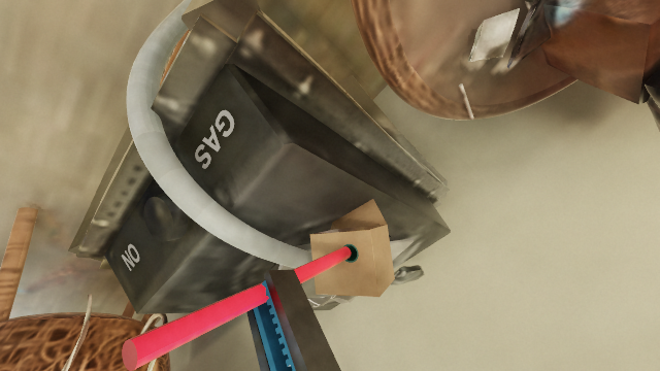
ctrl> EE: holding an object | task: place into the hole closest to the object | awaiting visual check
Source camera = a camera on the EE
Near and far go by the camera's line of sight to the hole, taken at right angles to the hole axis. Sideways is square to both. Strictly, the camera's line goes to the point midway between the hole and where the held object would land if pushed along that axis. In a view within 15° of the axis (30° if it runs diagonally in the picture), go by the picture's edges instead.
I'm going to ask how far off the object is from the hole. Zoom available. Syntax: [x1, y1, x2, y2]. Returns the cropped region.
[270, 190, 380, 300]
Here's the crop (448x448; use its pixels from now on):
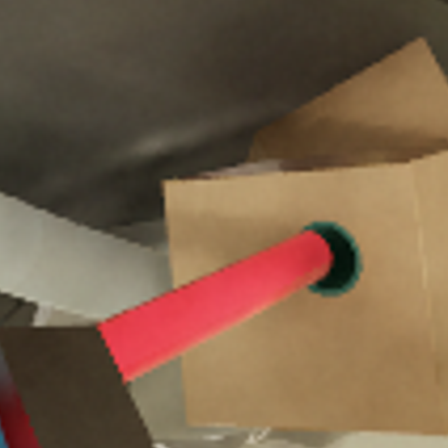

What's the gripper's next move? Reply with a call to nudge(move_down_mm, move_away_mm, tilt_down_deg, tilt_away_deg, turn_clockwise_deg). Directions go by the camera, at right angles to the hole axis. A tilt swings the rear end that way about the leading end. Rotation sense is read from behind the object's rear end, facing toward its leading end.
nudge(1.8, -2.2, -1, 0, 0)
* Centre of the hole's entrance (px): (326, 258)
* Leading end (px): (308, 256)
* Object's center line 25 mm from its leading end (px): (252, 282)
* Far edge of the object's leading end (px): (287, 265)
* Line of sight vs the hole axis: 25°
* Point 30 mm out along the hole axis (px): (259, 289)
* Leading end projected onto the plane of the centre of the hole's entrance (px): (313, 254)
